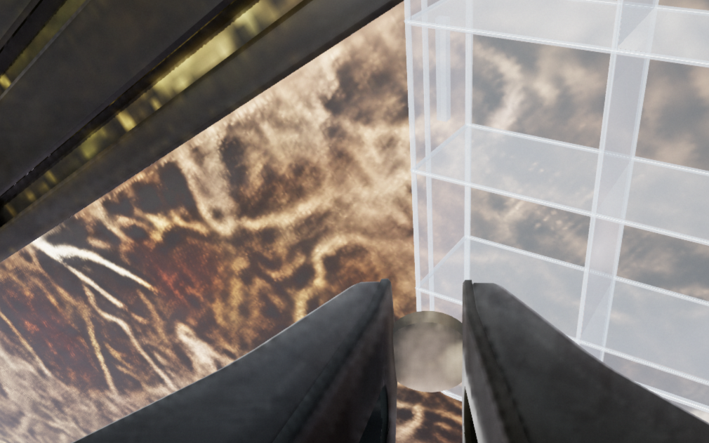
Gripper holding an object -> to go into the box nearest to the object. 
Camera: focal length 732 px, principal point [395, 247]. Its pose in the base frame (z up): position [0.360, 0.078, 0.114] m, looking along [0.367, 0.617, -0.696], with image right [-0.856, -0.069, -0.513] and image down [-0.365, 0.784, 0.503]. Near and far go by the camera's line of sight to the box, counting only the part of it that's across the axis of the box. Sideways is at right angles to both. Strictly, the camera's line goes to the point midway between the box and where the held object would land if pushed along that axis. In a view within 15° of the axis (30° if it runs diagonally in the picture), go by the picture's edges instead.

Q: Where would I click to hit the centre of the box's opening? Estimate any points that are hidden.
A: [500, 118]
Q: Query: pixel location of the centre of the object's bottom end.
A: [429, 340]
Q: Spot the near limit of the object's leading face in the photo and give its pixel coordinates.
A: [452, 311]
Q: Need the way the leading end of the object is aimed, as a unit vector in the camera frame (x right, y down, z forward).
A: [0.08, -0.53, 0.84]
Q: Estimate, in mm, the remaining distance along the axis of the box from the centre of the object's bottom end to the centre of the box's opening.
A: 27.3 mm
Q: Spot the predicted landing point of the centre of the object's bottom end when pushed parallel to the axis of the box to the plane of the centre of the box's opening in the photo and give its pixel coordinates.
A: [510, 240]
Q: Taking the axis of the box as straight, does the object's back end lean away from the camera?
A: No
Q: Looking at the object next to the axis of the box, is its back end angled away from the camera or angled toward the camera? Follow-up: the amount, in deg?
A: Toward, 18°
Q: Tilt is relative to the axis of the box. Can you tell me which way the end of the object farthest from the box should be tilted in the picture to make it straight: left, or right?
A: Left
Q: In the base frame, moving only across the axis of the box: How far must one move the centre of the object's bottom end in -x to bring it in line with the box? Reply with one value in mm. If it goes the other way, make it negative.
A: -5.4
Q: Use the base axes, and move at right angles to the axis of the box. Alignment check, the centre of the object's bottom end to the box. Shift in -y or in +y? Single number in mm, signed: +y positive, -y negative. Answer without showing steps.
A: -20.3
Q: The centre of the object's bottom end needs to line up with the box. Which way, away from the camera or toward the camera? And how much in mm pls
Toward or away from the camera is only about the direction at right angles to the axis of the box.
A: Toward, 15.7 mm
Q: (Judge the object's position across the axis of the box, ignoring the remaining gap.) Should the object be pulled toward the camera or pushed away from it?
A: pulled
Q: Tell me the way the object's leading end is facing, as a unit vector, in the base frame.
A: [0.43, 0.10, -0.90]
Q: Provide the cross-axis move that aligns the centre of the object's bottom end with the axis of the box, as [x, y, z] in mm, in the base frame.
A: [5.4, -20.3, 0.0]
